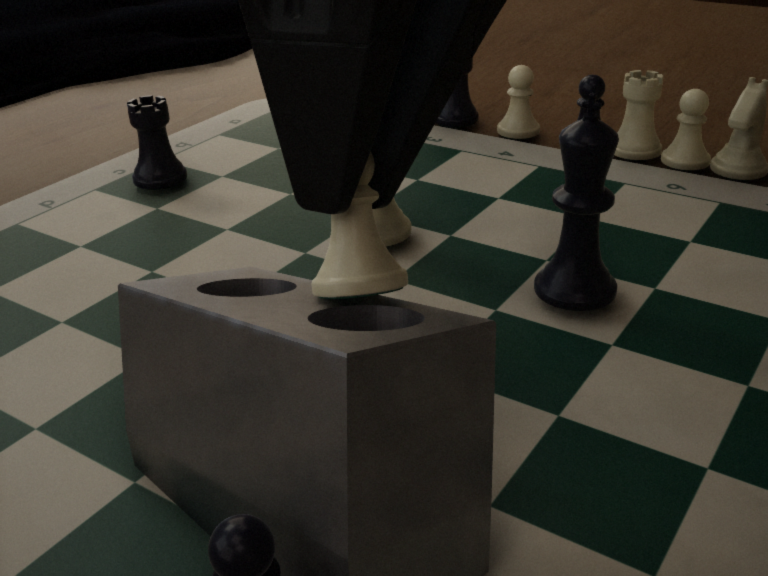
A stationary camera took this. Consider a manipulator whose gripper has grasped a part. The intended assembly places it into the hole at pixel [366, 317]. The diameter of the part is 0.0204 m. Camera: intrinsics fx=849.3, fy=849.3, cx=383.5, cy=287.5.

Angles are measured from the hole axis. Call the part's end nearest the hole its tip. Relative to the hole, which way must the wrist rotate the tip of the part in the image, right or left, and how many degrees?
Left, 6 degrees
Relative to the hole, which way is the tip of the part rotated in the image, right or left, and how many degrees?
Right, 6 degrees
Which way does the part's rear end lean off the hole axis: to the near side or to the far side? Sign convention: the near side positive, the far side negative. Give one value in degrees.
-4
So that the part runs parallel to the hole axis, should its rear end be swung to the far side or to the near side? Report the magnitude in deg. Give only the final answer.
near side, 4°
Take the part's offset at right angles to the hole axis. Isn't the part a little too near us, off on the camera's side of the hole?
No
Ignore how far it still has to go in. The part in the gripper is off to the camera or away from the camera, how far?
Away from the camera, 16.8 mm.
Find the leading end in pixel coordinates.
[361, 291]
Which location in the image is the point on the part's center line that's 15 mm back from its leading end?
[352, 221]
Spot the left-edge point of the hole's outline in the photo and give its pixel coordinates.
[307, 317]
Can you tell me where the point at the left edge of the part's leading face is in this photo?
[313, 297]
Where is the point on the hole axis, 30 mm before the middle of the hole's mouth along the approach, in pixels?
[365, 160]
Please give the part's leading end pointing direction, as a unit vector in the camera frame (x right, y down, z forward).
[0.11, 0.99, 0.11]
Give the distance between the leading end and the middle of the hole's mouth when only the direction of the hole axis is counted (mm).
1.7 mm
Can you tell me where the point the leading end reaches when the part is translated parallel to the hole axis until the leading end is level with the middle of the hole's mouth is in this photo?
[361, 299]
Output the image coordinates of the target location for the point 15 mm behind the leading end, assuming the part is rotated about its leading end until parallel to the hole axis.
[360, 221]
